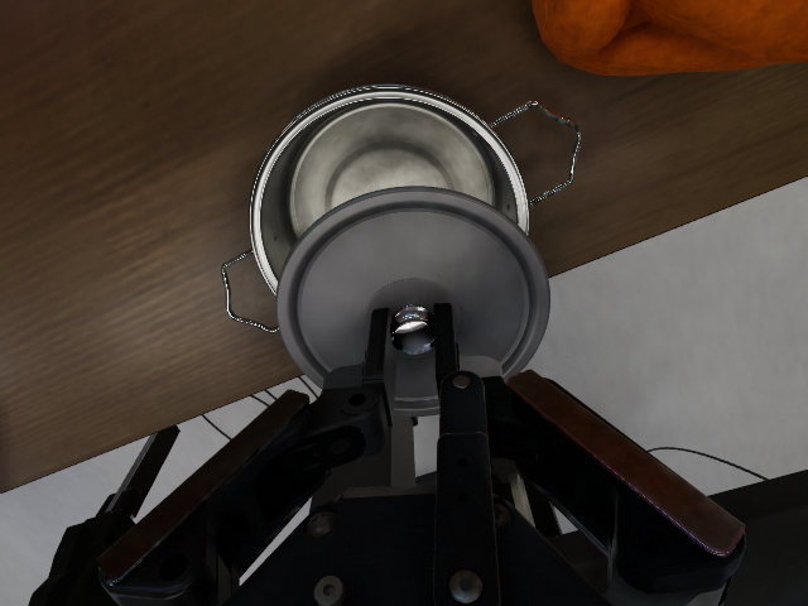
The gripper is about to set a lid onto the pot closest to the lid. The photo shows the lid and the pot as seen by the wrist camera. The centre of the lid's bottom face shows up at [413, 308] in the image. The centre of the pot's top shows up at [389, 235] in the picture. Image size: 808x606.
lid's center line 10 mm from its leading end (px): [414, 323]
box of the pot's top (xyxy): [246, 84, 531, 353]
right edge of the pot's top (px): [531, 235]
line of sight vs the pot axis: 20.5°
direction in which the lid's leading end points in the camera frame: [-0.01, -0.54, 0.84]
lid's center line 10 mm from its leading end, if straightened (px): [414, 321]

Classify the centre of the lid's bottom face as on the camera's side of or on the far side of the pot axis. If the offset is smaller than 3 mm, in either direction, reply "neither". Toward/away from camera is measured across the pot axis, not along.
far side

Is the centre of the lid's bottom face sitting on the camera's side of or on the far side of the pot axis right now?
far side

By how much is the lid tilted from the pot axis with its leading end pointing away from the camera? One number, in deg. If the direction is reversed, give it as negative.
-5.0

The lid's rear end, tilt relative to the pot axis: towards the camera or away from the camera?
away

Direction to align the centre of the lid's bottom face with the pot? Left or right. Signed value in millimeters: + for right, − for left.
-8.4

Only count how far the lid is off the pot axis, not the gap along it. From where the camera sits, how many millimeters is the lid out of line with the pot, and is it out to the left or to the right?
8.4 mm, to the right

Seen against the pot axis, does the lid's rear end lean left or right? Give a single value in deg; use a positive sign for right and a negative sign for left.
0.4

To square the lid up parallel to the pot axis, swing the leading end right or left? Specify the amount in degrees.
right, 0.4°
